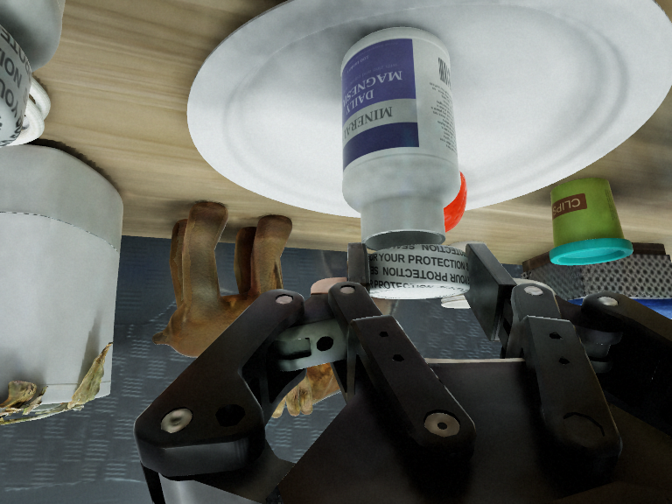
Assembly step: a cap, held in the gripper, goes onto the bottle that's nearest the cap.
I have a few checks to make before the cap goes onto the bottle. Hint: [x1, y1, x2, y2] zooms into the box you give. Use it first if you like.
[340, 170, 520, 350]
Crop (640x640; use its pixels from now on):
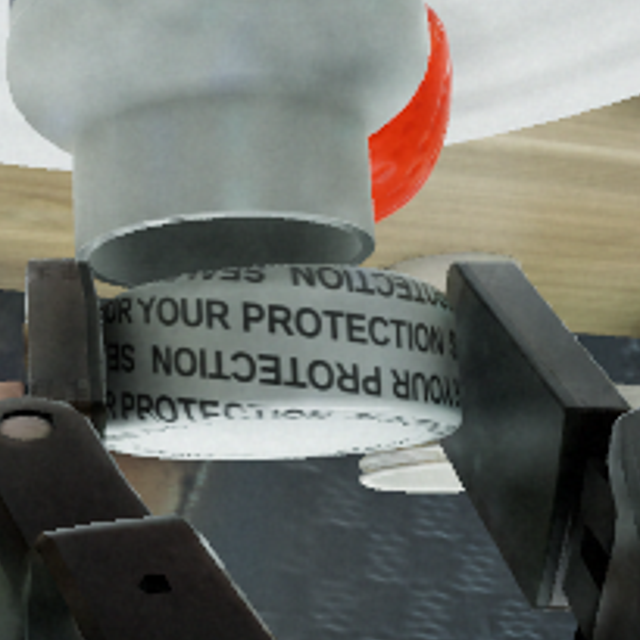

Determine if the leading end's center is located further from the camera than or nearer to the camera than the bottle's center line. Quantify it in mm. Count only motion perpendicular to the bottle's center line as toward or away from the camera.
Further, 7 mm

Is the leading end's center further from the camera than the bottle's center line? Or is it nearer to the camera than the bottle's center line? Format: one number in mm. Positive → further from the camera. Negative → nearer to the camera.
7

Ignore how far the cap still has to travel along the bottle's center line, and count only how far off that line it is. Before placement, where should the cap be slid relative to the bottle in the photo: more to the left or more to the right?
It should be slid more to the left.

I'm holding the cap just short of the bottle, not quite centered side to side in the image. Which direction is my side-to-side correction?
Leftward.

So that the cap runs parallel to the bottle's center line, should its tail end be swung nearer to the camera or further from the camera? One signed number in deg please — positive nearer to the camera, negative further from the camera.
1.6

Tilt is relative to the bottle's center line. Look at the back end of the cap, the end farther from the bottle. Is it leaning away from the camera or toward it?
Away
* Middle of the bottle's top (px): x=223, y=257
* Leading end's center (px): x=266, y=303
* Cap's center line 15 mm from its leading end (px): x=273, y=437
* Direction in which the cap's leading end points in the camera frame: [-0.01, -0.97, 0.23]
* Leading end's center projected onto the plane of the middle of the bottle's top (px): x=264, y=273
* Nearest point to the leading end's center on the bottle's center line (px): x=225, y=289
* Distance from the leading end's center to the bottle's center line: 9 mm
